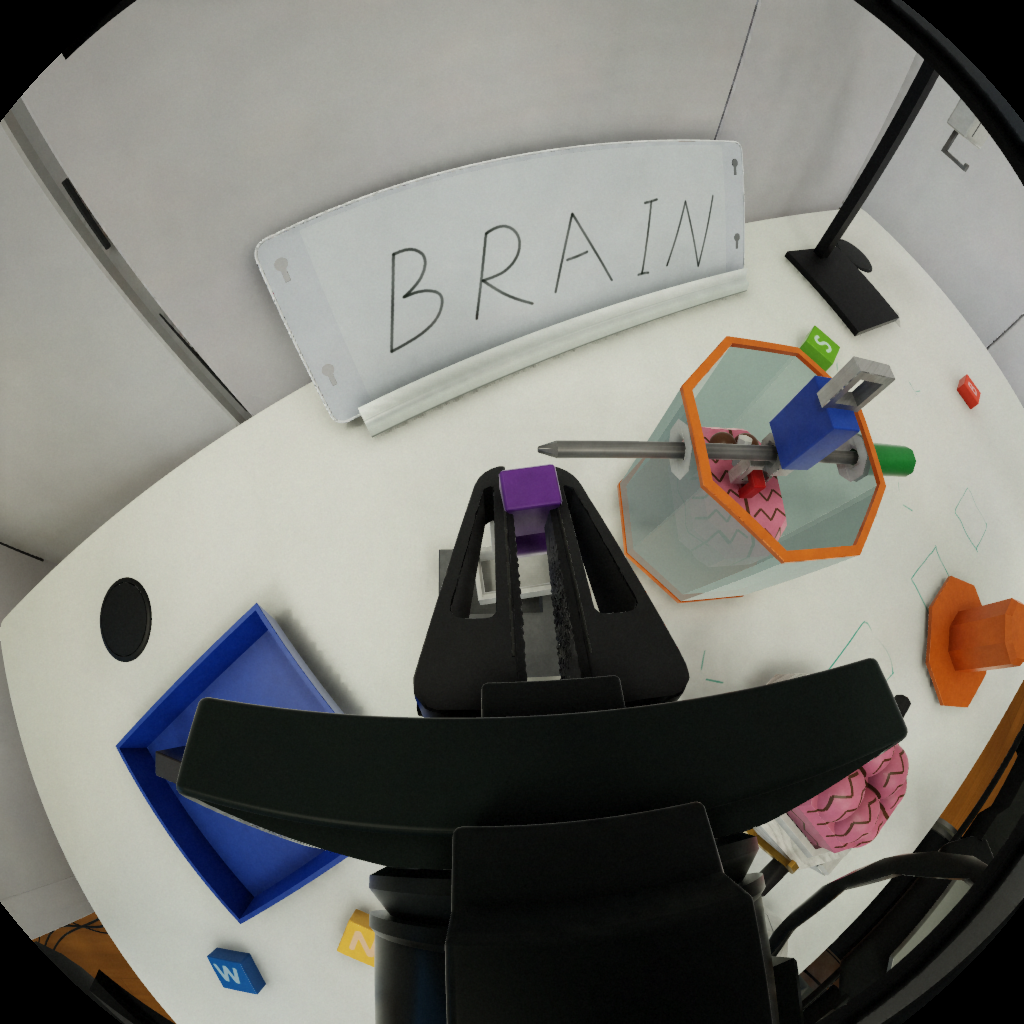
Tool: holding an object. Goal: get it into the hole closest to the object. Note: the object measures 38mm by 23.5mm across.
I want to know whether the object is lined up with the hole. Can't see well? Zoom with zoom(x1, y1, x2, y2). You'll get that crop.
zoom(410, 450, 600, 640)
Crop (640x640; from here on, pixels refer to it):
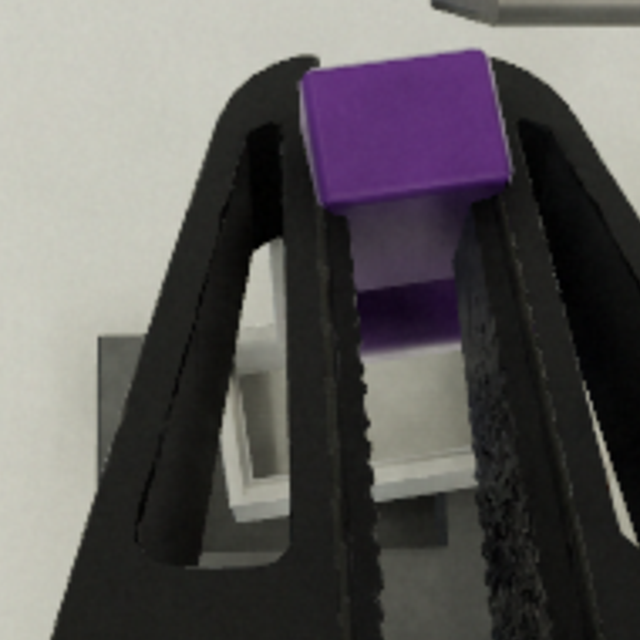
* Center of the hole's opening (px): (302, 460)
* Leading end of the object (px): (360, 421)
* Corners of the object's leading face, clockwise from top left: (213, 361), (480, 322), (510, 480), (236, 523)
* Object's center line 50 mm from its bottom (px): (375, 327)
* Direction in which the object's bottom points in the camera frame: [-0.02, 0.34, 0.94]
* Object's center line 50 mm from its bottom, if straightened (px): (378, 336)
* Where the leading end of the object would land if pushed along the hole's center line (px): (358, 430)
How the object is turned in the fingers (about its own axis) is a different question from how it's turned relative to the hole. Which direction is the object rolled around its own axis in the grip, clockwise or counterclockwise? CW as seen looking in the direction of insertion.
Counterclockwise
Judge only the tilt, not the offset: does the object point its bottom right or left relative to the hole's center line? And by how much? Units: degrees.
0 deg
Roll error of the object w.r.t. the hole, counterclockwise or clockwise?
Counterclockwise
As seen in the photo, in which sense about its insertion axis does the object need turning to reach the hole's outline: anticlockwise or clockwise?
clockwise
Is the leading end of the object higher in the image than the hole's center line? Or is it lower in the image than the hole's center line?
Higher
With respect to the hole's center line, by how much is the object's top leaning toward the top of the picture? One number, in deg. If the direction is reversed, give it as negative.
+1
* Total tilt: 1 deg
